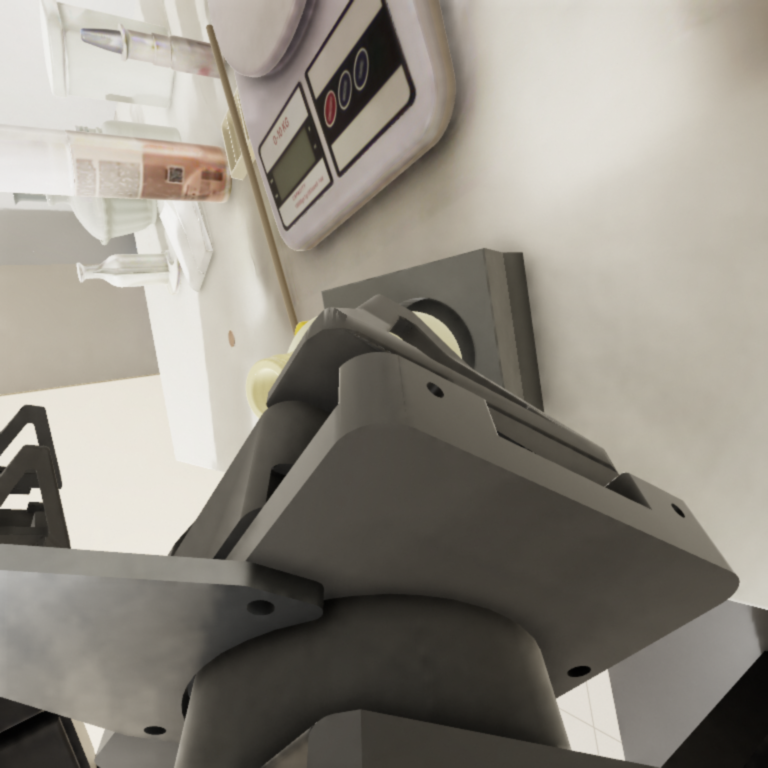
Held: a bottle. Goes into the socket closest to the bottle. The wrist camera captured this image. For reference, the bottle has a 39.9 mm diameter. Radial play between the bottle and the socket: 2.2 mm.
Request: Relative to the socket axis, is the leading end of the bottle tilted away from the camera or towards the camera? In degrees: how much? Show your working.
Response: If it were straight, the bottle would be seen about 30° from end-on
It's seen about 31° from end-on
Its rear end leans 31 - 30 = 1° away from the camera, so its leading end points towards the camera
=> towards, 1°
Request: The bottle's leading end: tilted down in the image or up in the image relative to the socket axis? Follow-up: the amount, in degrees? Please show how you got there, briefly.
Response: Leading end at (415, 365)
50 mm back along its center line: (329, 381)
If it were straight, that would be at (332, 384)
The difference has a component of 3.8 px up in the image
At about 3.47 px/mm, that's 3.8 / 3.47 = 1.1 mm
Its rear end leans asin(1.1 / 50) = 1° that way, so its leading end points down in the image
=> down, 1°
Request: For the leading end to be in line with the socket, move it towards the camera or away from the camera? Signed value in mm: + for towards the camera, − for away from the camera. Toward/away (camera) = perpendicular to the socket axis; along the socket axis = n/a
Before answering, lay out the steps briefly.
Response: Leading end at (415, 365), socket at (420, 356)
Gap along the axis ≈ 6.0 mm
Pushed straight in, it lands at (423, 364)
Its miss has a component of 1.2 px towards the camera
Scale that way ≈ 2.3 px/mm
Offset = 1.2 / 2.3 = 0.5 mm
=> -0.5
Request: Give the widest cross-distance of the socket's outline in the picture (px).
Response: 116 px
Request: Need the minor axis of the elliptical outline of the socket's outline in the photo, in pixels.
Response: 102 px
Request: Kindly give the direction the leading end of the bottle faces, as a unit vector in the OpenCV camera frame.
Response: [0.55, -0.12, 0.82]
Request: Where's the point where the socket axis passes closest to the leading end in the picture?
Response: (412, 357)
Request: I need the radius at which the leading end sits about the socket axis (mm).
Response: 3.1 mm
